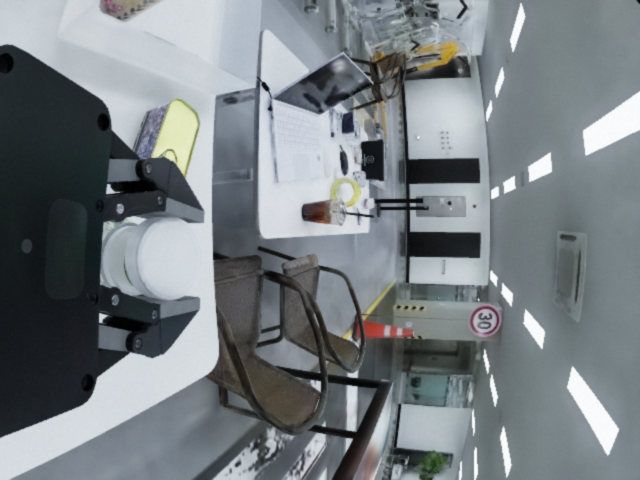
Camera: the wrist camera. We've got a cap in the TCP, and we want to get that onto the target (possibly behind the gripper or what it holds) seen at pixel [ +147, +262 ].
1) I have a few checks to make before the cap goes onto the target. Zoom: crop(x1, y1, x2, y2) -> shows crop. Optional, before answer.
crop(80, 200, 220, 340)
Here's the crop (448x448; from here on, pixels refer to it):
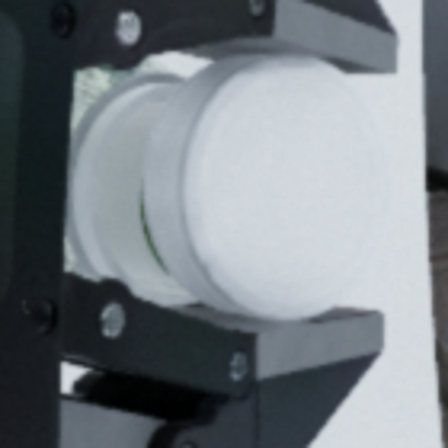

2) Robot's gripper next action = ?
Swing the cap's tail end 8° away from the viewer, pivoting on its leading end. Shift the cap 2.6 mm toward the bottom of the picture and 6.6 mm away from the viewer. Then slide it straight on.

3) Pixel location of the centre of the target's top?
(214, 198)

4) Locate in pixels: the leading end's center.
(254, 185)

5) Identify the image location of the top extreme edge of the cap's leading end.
(265, 55)

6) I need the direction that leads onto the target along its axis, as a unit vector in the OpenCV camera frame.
[-0.93, -0.01, 0.36]

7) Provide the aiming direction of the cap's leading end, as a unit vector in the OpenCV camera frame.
[-0.87, 0.00, 0.49]

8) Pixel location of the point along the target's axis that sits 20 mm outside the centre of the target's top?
(293, 205)

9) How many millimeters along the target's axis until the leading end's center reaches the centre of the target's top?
17.7 mm

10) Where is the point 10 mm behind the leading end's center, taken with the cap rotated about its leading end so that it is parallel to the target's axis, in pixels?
(298, 188)

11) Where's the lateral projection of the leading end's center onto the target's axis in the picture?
(283, 204)

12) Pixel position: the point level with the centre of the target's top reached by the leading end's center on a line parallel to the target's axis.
(185, 180)
